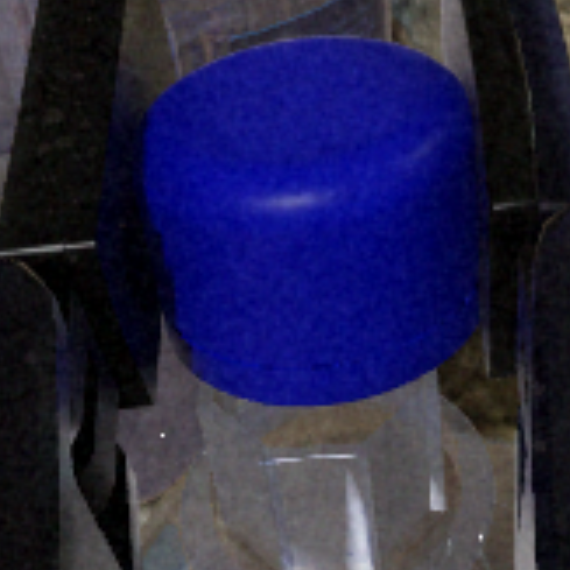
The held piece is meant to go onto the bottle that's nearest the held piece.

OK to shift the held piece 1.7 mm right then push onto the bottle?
No. That move goes the wrong way. Swing the held piece's upper end 7° toward the camera, pivoting on its lower end. Shift the held piece 1.7 mm left. Then slide it straight on.

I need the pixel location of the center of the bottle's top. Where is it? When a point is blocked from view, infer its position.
[318, 360]

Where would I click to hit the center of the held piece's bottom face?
[328, 295]

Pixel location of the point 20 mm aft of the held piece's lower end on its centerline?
[299, 102]

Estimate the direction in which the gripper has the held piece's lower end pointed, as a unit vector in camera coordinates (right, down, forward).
[0.09, 0.88, 0.46]

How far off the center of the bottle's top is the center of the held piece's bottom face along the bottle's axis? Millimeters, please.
8.2 mm

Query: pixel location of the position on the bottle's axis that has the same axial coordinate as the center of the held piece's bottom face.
[309, 298]
